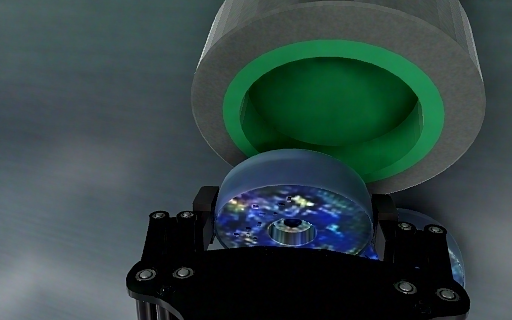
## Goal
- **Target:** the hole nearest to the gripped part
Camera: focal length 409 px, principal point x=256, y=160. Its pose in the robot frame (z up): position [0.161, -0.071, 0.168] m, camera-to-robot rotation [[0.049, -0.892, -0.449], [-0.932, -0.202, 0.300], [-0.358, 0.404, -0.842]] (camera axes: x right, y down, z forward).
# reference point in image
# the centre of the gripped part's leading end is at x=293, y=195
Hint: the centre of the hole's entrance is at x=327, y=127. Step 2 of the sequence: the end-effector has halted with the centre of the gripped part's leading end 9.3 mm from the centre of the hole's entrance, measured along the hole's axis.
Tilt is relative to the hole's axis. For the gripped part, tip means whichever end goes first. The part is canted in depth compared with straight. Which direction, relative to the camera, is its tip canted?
Away from the camera
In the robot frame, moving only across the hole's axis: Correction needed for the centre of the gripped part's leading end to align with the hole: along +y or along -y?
-y
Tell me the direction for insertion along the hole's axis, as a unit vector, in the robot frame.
[0.47, 0.18, -0.86]
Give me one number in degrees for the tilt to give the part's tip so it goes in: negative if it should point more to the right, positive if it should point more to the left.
-5°
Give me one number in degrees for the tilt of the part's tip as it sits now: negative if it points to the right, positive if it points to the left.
+5°
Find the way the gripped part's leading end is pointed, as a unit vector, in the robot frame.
[0.35, 0.27, -0.89]
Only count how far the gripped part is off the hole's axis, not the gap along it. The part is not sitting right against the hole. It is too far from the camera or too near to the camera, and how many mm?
Too far from the camera, by 37 mm.
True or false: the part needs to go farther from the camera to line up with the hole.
False
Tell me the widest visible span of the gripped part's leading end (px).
140 px
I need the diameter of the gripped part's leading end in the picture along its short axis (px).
87 px
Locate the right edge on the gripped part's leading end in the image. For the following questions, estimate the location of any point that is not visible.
x=363, y=198
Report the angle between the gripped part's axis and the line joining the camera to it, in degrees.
52°
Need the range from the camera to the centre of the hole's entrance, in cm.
15.7 cm
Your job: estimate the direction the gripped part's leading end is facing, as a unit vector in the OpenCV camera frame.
[0.08, -0.73, 0.68]
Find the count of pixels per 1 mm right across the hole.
2.7
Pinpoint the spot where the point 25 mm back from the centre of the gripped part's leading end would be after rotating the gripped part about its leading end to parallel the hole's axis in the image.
x=286, y=247
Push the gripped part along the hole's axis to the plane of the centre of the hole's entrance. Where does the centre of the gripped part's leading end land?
x=295, y=177
